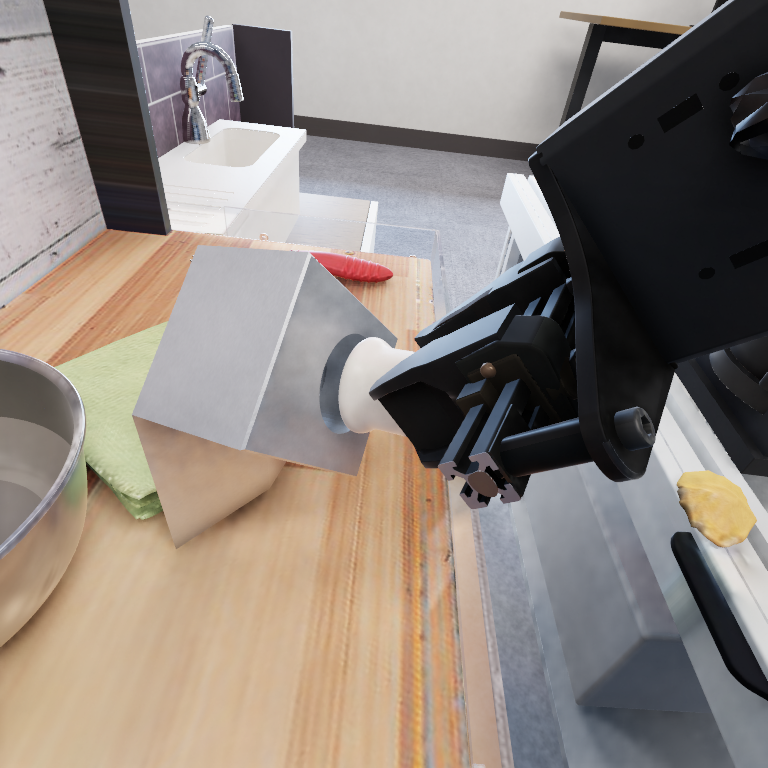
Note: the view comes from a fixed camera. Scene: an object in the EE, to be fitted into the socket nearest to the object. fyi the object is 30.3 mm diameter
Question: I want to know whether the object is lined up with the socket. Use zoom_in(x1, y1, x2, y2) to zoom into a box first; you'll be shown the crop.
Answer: zoom_in(250, 310, 440, 500)
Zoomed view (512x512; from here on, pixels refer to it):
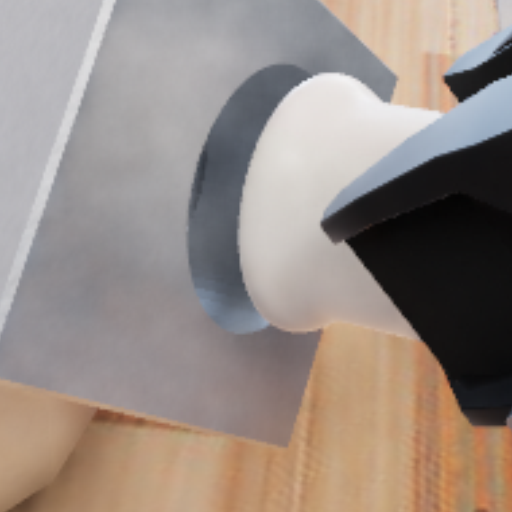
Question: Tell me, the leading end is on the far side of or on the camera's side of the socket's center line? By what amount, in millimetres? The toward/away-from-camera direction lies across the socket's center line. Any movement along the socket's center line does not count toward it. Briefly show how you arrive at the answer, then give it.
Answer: Leading end at x=306, y=200, socket at x=269, y=199
Gap along the axis ≈ 2.0 mm
Pushed straight in, it lands at x=292, y=197
Its miss has a component of 22.6 px away from the camera
Scale that way ≈ 4.41 px/mm
Offset = 22.6 / 4.41 = 5.1 mm
Answer: far side, 5.1 mm
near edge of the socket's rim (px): x=192, y=183
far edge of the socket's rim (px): x=332, y=212
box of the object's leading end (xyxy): [233, 72, 369, 327]
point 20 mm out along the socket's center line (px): x=426, y=232
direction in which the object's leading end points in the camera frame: [-0.87, -0.18, 0.45]
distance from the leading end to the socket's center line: 5.2 mm
